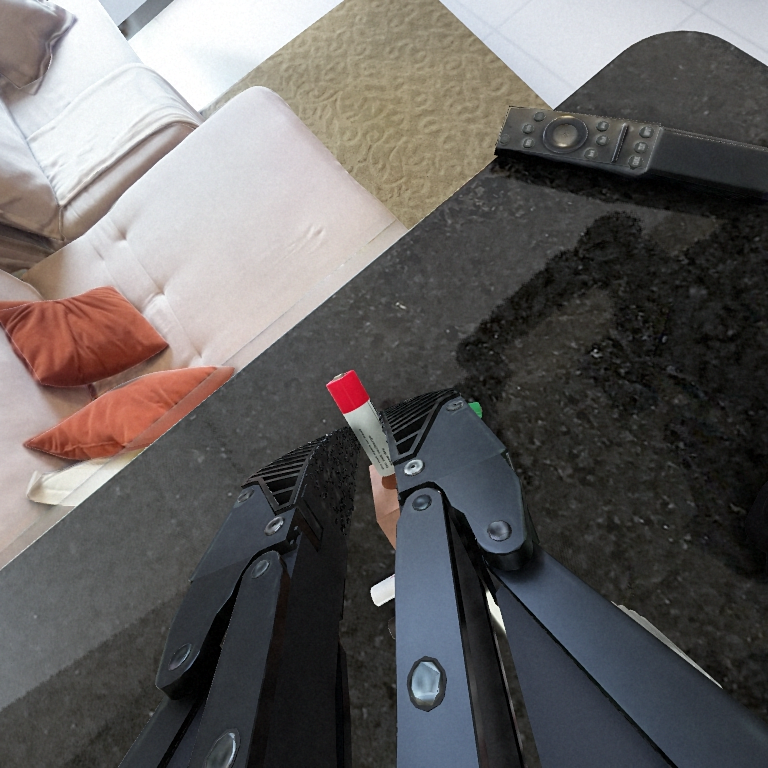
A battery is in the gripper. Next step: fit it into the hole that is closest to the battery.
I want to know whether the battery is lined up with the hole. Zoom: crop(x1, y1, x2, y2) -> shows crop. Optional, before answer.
crop(300, 360, 470, 530)
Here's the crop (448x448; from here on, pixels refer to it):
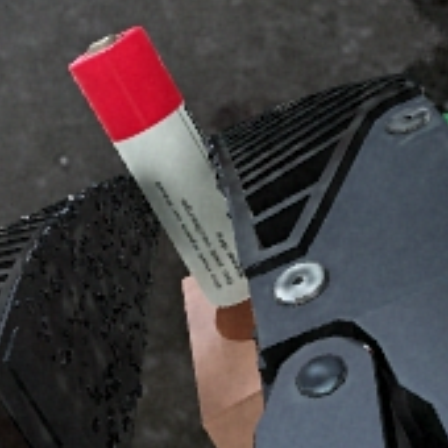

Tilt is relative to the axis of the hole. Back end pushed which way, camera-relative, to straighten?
Toward the camera.

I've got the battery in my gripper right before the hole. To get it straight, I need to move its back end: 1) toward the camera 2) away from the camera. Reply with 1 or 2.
1

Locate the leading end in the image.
[242, 281]

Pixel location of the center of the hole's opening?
[263, 300]

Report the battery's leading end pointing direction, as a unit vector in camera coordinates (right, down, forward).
[0.48, 0.86, 0.18]

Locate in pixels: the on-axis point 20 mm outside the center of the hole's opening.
[212, 211]

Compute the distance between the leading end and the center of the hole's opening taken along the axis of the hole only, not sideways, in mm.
4.3

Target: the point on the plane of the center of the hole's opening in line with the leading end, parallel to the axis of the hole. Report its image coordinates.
[253, 300]

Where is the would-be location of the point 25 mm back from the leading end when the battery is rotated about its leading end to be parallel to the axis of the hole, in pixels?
[177, 169]
